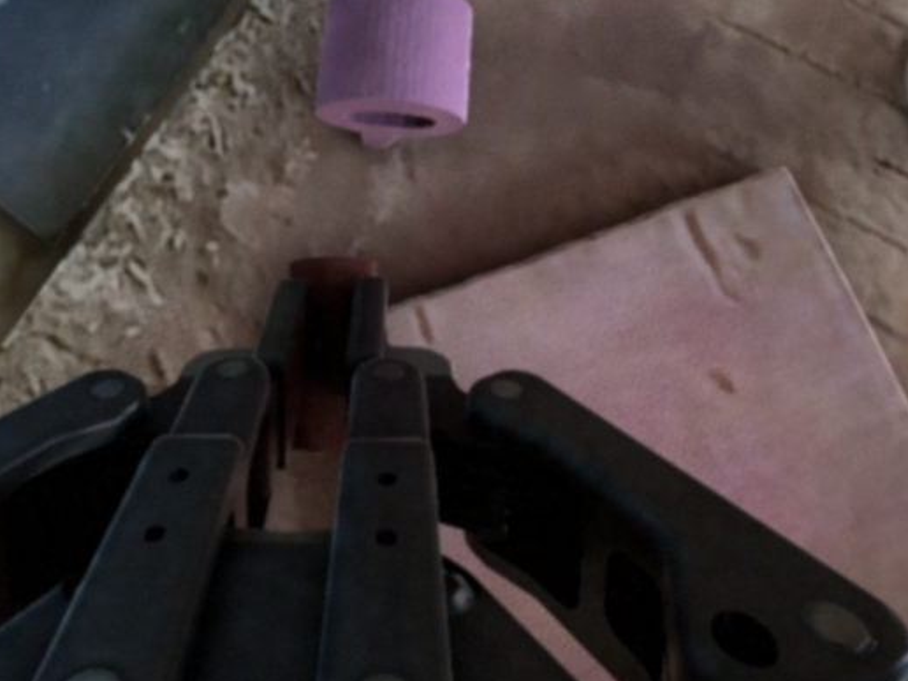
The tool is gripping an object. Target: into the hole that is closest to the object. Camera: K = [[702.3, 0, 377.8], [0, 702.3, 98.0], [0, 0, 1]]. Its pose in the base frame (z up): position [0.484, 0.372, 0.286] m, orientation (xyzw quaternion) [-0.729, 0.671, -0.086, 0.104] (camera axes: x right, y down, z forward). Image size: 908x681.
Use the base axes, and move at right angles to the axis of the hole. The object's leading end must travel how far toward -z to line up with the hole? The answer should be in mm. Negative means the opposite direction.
7.5

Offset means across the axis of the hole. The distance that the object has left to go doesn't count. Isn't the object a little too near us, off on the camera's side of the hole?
Yes

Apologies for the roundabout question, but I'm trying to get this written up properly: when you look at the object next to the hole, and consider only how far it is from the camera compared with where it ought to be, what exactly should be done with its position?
Move it farther from the camera

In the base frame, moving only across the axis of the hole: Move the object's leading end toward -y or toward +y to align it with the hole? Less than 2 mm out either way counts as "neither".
-y

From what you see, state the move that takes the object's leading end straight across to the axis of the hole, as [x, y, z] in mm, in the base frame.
[0.0, -10.3, -7.5]

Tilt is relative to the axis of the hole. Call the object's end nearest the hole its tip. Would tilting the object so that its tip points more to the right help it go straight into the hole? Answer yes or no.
yes

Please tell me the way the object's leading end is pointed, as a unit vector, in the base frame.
[0.99, 0.09, -0.06]

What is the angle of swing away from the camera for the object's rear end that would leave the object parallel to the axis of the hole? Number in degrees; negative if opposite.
3
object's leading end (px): (332, 258)
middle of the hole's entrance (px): (389, 119)
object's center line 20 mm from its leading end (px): (330, 350)
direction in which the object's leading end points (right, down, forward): [0.00, -0.95, 0.32]
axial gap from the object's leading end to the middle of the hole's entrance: 35.9 mm
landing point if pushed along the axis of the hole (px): (347, 109)
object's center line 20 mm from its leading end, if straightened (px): (323, 350)
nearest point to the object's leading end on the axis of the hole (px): (377, 264)
